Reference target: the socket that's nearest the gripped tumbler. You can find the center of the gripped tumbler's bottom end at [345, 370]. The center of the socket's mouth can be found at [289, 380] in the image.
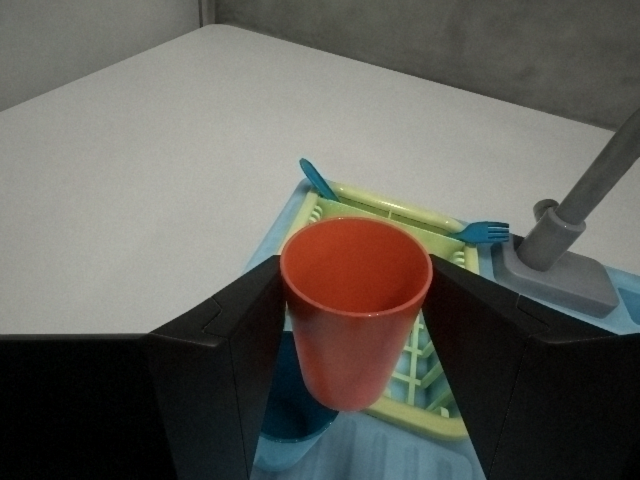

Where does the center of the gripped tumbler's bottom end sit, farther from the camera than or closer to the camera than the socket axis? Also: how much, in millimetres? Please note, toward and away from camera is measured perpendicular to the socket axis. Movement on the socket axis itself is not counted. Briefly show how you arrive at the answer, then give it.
Lower end at [345, 370], socket at [289, 380]
Gap along the axis ≈ 5.4 mm
Pushed straight in, it lands at [341, 377]
Its miss has a component of 22.7 px farther from the camera
Scale that way ≈ 2.61 px/mm
Offset = 22.7 / 2.61 = 8.7 mm
Answer: farther, 8.7 mm

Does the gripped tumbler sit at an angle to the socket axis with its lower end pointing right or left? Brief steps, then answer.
Lower end at [345, 370]
50 mm back along its center line: [354, 266]
If it were straight, that would be at [386, 282]
The difference has a component of 34.7 px left
At about 3.74 px/mm, that's 34.7 / 3.74 = 9.3 mm
Its upper end leans asin(9.3 / 50) = 11° that way, so its lower end points right
Answer: right

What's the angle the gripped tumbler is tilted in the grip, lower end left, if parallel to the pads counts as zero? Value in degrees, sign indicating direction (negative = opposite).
1

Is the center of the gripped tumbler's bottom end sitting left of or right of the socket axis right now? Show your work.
Lower end at [345, 370], socket at [289, 380]
Gap along the axis ≈ 5.4 mm
Pushed straight in, it lands at [341, 377]
Its miss has a component of 48.6 px right
Scale that way ≈ 2.77 px/mm
Offset = 48.6 / 2.77 = 17.5 mm
Answer: right

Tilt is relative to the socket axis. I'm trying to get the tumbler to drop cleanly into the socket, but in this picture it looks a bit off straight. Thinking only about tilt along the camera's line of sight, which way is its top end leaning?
Away from the camera
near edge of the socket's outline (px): [266, 434]
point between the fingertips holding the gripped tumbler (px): [348, 270]
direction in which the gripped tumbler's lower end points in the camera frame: [-0.01, 0.79, 0.61]
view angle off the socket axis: 26°
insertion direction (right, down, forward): [-0.17, 0.71, 0.68]
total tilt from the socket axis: 11°
